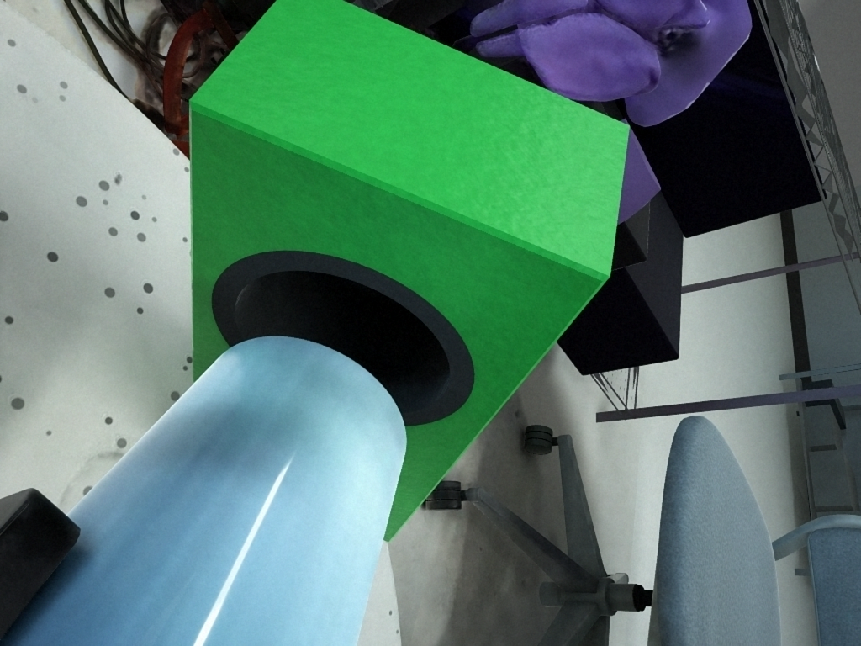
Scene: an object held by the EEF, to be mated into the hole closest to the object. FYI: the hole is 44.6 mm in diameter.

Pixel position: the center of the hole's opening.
[341, 350]
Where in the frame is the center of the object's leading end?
[307, 417]
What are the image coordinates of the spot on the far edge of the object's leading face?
[280, 474]
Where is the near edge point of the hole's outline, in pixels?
[369, 287]
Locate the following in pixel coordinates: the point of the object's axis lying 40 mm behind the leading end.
[195, 620]
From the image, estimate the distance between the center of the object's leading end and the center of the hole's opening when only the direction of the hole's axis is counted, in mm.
16 mm
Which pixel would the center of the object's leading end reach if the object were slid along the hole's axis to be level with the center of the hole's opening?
[338, 348]
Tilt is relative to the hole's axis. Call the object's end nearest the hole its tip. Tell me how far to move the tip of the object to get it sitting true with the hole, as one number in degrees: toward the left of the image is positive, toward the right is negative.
4°
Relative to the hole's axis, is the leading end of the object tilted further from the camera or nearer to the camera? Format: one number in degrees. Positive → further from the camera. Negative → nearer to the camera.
14
